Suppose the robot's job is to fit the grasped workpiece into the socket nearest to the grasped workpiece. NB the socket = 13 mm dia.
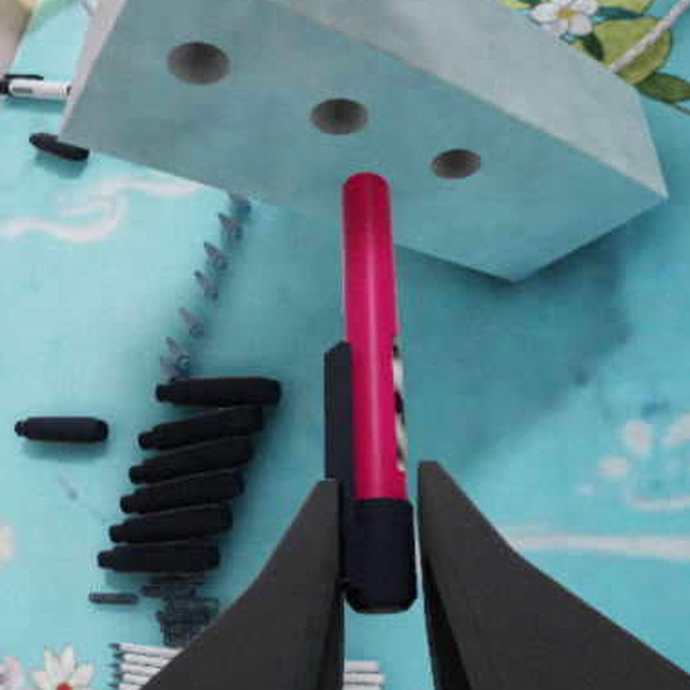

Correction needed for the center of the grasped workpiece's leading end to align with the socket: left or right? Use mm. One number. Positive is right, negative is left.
-5.1
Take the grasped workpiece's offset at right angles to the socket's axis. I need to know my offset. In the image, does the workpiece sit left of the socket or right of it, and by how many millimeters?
Right of it, 5.1 mm
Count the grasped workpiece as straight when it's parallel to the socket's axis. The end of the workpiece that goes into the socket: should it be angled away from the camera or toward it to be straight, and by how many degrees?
Toward the camera, 8°
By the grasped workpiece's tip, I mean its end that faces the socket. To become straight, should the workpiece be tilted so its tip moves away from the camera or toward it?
It should be tilted so its tip moves toward the camera.
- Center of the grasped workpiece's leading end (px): (365, 187)
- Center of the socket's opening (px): (339, 117)
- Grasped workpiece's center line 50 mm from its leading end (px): (374, 410)
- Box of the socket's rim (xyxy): [310, 98, 368, 135]
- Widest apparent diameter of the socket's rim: 58 px
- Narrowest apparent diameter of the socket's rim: 36 px
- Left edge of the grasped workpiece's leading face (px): (341, 187)
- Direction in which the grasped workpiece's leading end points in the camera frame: [-0.03, -0.83, 0.56]
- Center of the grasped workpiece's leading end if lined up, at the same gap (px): (340, 183)
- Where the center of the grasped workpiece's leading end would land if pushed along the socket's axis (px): (362, 121)
